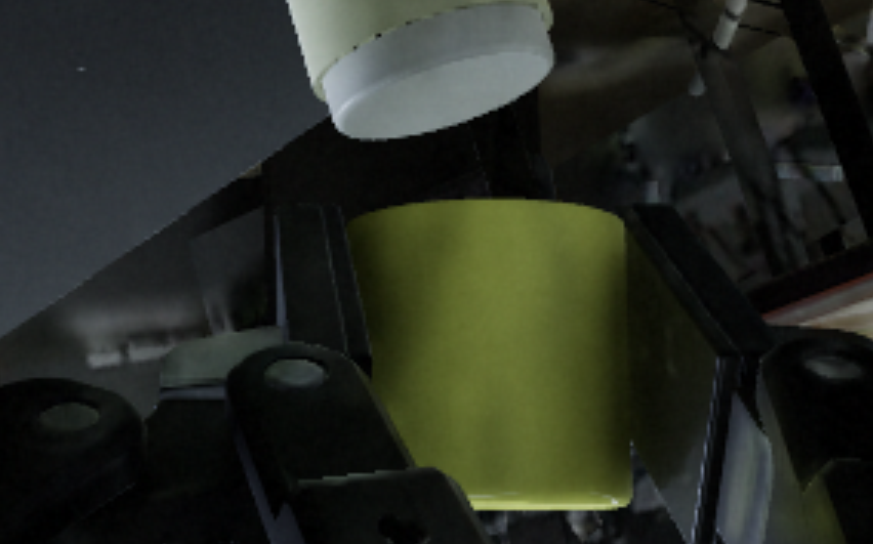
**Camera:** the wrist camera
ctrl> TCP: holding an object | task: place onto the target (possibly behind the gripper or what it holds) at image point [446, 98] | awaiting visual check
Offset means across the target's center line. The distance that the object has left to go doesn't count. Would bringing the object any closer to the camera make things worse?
No
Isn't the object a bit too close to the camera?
No
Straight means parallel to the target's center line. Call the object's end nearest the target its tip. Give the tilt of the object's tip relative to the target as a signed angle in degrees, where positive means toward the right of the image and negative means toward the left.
+16°
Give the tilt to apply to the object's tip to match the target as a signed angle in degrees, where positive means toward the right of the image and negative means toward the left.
-16°
